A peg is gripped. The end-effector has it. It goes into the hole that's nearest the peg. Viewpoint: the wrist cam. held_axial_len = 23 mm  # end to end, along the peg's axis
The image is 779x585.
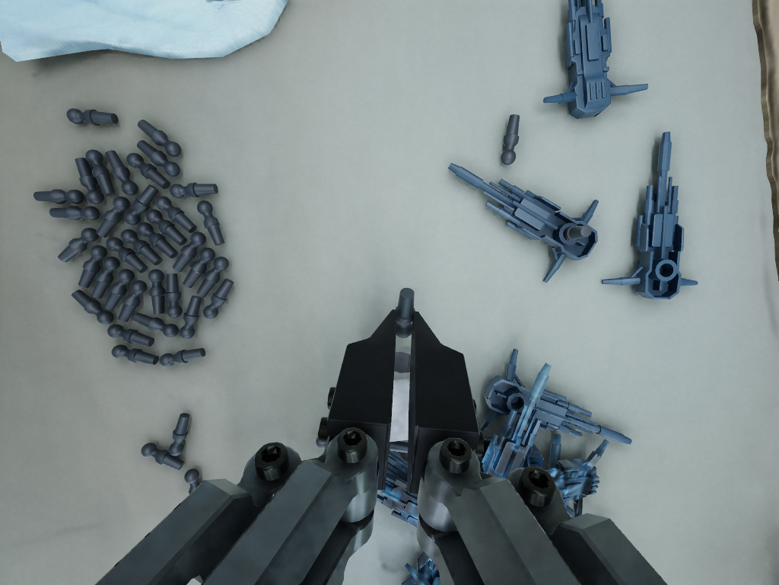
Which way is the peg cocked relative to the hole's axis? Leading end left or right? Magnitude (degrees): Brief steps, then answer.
Leading end at (402, 334)
20 mm back along its center line: (406, 299)
If it were straight, that would be at (408, 286)
The difference has a component of 0.3 px left
At about 2.92 px/mm, that's 0.3 / 2.92 = 0.1 mm
Its rear end leans asin(0.1 / 20) = 0° that way
Answer: 0°
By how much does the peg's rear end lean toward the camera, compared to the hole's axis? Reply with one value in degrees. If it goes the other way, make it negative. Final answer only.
20
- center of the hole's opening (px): (400, 362)
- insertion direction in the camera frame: [-0.08, 0.88, 0.46]
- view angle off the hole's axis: 52°
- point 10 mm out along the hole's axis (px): (403, 340)
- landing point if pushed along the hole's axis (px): (399, 360)
